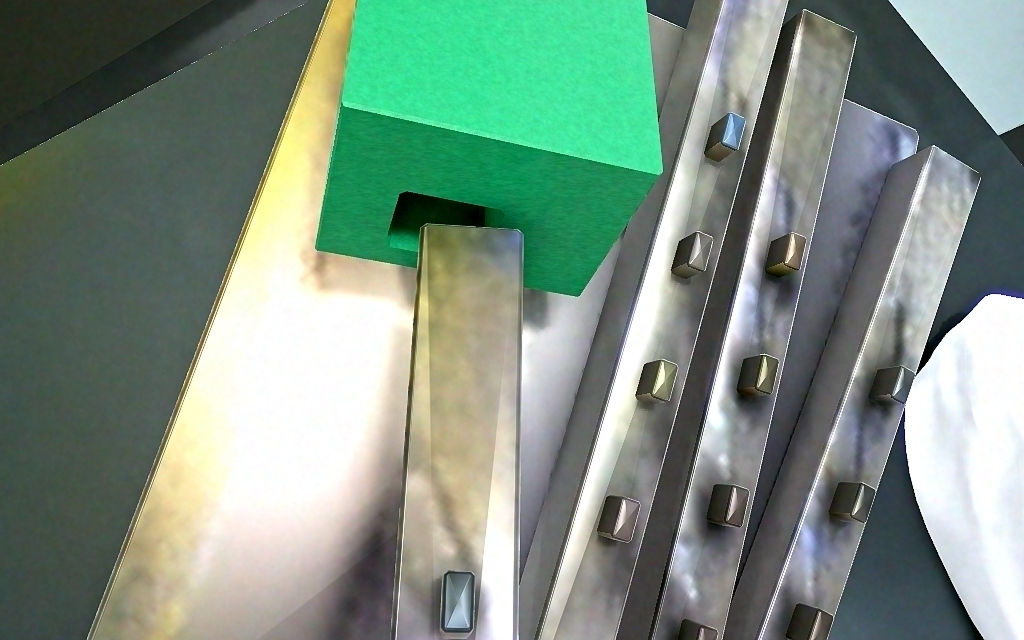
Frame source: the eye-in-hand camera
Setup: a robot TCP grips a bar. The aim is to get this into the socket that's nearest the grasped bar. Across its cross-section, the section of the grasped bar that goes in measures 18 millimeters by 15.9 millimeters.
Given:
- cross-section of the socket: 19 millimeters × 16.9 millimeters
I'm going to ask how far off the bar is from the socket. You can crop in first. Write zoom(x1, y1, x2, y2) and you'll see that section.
zoom(230, 50, 820, 640)
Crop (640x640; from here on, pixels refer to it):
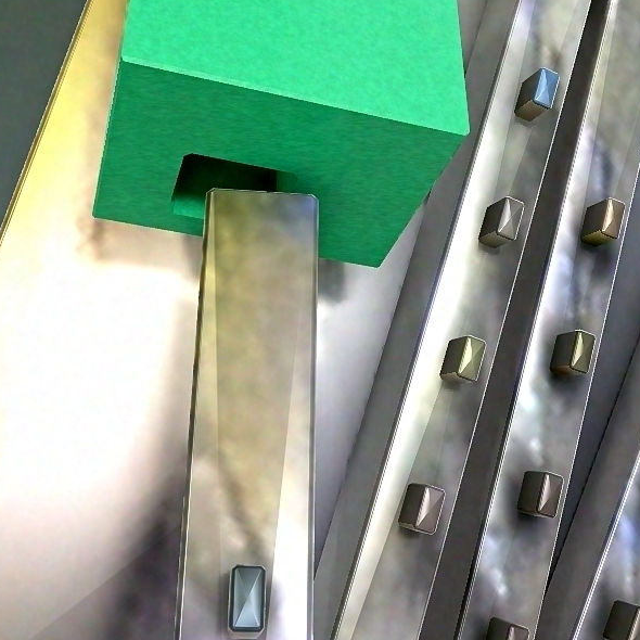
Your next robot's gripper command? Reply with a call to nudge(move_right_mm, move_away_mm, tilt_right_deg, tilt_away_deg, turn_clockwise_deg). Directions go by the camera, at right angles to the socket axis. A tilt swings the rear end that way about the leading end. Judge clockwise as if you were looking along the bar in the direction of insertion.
nudge(-5.0, 0.2, 0, -6, 11)
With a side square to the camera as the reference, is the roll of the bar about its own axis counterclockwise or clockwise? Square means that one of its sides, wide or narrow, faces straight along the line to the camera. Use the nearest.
clockwise
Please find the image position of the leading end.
[260, 213]
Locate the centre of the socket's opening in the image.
[231, 194]
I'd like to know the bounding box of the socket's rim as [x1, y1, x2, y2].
[167, 151, 300, 231]
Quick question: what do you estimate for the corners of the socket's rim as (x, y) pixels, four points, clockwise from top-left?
[185, 151], [300, 174], [273, 231], [167, 212]
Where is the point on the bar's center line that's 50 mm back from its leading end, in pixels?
[247, 513]
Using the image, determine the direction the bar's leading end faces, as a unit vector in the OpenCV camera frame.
[0.02, -0.90, 0.43]
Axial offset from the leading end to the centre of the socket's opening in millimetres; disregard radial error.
3.7 mm
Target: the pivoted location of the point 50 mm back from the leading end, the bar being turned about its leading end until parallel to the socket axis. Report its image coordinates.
[246, 502]
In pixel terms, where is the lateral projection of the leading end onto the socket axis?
[230, 211]
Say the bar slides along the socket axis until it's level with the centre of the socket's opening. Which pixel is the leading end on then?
[261, 195]
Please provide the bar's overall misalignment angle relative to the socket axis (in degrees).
6 deg
